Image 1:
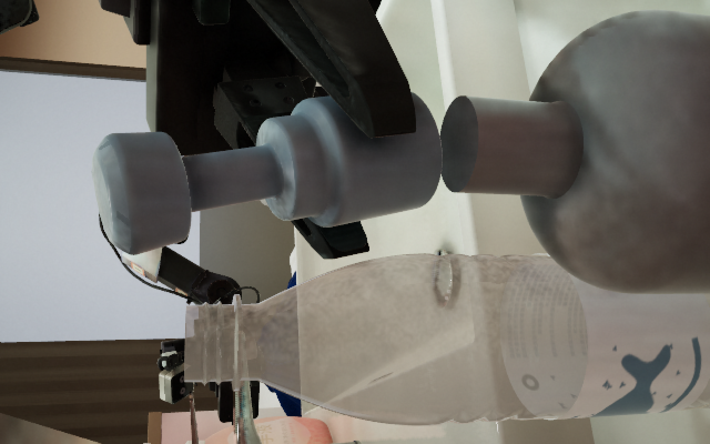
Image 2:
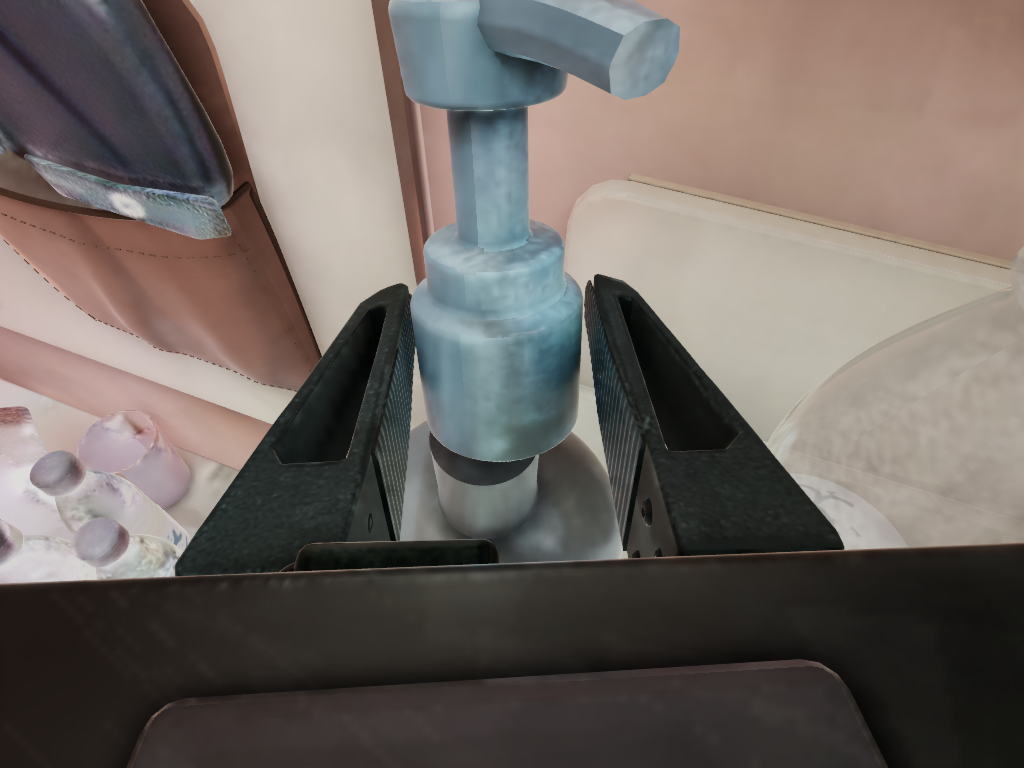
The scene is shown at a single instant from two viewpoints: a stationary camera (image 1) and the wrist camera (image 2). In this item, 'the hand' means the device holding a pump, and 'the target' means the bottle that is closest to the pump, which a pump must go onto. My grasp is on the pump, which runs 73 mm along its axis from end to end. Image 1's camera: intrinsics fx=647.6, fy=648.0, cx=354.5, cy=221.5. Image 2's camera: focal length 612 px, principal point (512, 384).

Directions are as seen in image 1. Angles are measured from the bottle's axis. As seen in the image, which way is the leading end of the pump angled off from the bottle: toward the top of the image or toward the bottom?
top
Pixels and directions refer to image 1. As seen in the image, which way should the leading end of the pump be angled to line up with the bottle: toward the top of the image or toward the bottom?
bottom
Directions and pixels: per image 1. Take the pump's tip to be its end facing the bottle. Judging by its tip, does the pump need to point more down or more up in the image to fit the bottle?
down
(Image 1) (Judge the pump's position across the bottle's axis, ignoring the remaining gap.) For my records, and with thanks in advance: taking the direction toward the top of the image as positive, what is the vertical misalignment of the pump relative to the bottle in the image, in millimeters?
-2 mm
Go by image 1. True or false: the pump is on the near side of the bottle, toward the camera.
False
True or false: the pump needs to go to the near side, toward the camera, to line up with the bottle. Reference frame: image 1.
True
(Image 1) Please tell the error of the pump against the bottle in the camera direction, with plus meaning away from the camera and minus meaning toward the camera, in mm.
+4 mm
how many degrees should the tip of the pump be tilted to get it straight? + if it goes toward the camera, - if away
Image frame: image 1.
+15°
